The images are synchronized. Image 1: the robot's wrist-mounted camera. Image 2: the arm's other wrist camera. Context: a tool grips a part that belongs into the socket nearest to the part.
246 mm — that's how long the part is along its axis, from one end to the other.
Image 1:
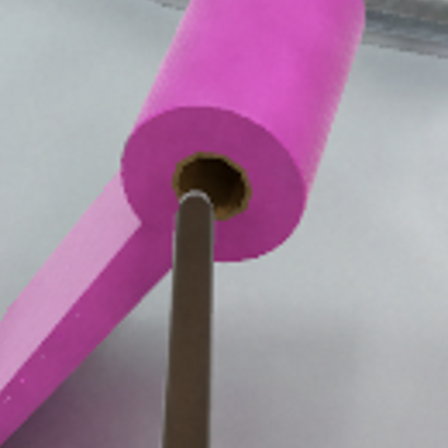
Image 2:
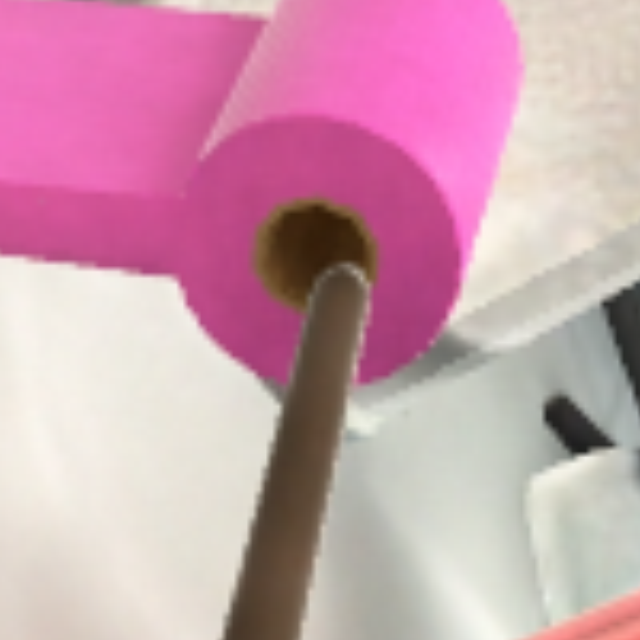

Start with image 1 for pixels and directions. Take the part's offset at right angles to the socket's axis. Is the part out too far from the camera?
No
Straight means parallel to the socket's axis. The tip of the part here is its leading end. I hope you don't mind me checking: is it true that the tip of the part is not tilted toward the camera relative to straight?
No
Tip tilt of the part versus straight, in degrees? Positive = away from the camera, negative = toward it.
-2°
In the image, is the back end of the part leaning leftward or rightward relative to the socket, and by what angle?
Rightward, 13°
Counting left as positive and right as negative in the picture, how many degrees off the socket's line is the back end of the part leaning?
-13°
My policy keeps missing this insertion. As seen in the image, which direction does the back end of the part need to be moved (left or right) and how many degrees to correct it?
Left, 13 degrees
